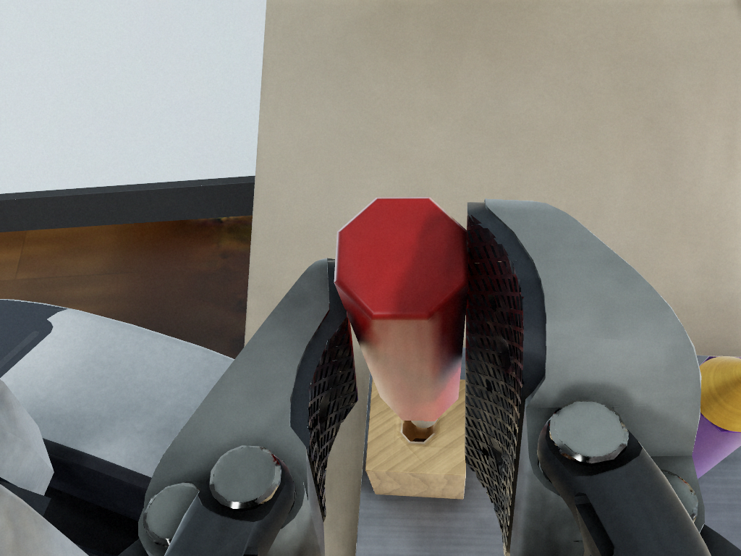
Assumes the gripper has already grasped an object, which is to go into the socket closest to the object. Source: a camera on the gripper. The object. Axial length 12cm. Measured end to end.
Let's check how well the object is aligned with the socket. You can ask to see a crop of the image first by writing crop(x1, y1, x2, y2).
crop(350, 340, 500, 490)
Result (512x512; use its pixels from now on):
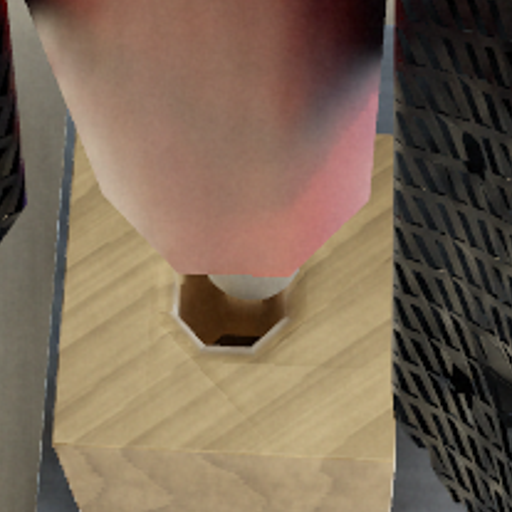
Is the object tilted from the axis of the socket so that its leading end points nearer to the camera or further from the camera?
further
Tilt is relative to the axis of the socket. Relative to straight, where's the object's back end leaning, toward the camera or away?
It's leaning toward the camera.
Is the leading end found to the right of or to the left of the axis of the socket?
right
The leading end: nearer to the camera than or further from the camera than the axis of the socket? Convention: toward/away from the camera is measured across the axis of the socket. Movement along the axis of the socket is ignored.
nearer
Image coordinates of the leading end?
[251, 249]
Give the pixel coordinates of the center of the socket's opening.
[229, 285]
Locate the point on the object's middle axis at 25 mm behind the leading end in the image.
[243, 189]
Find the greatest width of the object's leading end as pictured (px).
103
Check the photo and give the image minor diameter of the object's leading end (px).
101
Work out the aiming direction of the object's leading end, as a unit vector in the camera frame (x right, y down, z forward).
[0.09, 0.35, 0.93]
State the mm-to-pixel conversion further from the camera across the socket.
10.9
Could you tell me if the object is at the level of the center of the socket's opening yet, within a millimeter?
no
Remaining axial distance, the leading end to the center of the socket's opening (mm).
17.8 mm
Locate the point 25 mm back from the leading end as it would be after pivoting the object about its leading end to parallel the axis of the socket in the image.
[242, 146]
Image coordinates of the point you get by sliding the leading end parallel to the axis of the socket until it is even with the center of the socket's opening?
[257, 310]
